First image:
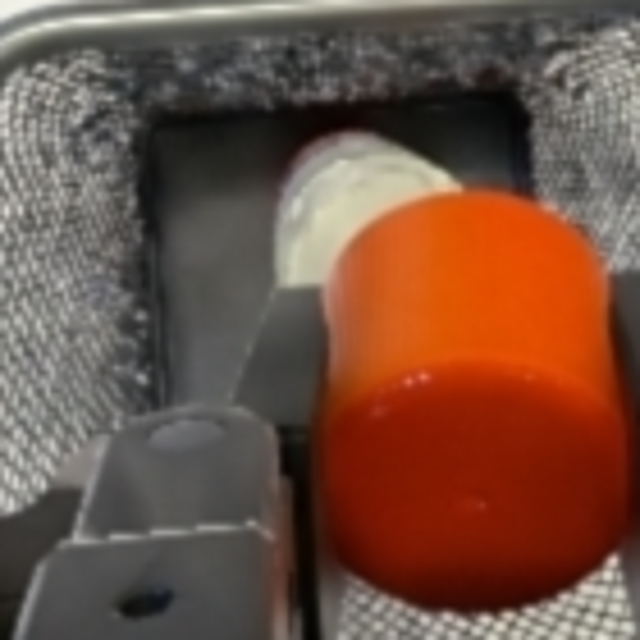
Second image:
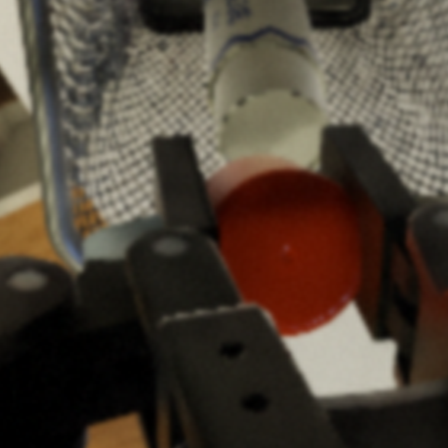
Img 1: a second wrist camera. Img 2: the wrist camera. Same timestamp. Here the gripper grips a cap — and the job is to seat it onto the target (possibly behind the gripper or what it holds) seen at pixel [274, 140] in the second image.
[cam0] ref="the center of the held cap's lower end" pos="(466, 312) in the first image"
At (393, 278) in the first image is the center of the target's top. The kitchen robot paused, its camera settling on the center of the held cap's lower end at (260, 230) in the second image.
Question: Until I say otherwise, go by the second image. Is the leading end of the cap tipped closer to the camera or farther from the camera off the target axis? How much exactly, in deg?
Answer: 27° farther

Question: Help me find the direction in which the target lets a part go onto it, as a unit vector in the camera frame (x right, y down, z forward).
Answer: [0.09, -0.42, 0.90]

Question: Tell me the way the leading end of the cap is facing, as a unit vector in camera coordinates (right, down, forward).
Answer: [-0.01, 0.04, 1.00]

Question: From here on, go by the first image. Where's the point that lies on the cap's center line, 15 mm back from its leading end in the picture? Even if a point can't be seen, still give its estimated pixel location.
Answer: (471, 420)

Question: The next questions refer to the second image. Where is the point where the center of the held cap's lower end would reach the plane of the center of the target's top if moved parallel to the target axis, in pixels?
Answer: (252, 142)

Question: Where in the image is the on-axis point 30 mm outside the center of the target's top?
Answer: (286, 228)

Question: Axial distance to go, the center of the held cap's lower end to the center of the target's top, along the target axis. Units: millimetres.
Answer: 30 mm

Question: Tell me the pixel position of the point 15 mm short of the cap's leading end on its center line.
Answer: (276, 244)

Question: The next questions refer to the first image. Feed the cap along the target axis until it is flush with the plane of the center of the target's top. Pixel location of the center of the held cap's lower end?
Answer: (433, 271)

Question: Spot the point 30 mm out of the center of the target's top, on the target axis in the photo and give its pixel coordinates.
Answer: (418, 322)
